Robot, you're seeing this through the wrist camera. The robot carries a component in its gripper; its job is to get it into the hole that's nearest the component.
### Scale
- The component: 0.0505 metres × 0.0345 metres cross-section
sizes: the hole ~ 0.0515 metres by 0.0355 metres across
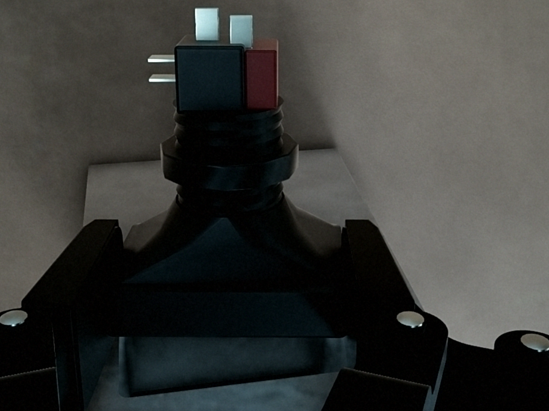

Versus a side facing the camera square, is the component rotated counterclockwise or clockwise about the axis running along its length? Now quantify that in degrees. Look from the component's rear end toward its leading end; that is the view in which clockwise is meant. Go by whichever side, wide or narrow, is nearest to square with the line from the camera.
4.8° clockwise
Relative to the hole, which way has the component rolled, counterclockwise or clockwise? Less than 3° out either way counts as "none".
Clockwise
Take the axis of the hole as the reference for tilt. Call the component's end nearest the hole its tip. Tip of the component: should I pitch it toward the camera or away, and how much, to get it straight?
Away, 10.8°
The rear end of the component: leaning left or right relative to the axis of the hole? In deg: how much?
0.7° left
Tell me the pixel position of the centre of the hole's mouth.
[233, 325]
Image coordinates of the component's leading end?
[232, 297]
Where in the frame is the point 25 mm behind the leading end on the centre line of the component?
[230, 193]
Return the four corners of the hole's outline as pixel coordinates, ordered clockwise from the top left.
[119, 287], [323, 268], [362, 368], [118, 398]
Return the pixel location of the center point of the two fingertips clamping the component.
[233, 258]
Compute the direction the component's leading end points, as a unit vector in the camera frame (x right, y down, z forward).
[0.00, 0.96, 0.26]
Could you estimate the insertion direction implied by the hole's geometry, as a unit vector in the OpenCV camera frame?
[-0.02, 0.90, 0.44]
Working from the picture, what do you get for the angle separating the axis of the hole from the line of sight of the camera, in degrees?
48.4
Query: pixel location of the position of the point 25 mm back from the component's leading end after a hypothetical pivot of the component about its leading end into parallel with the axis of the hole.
[231, 203]
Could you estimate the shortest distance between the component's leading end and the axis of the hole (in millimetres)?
0.4
